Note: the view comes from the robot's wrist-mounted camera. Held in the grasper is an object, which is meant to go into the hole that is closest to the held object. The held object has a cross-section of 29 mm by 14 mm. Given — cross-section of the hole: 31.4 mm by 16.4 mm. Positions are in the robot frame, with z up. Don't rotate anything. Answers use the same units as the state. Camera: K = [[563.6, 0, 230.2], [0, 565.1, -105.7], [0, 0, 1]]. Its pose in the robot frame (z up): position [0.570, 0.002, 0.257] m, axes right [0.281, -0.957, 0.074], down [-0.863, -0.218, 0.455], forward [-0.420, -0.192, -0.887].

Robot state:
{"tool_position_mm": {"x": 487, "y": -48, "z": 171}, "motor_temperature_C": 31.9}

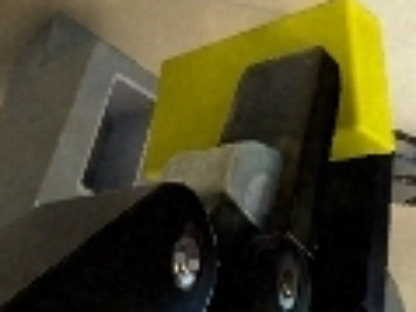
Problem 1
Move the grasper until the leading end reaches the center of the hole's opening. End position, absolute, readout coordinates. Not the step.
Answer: {"x": 465, "y": -39, "z": 159}
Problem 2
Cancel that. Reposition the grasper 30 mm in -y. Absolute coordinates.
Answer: {"x": 487, "y": -78, "z": 171}
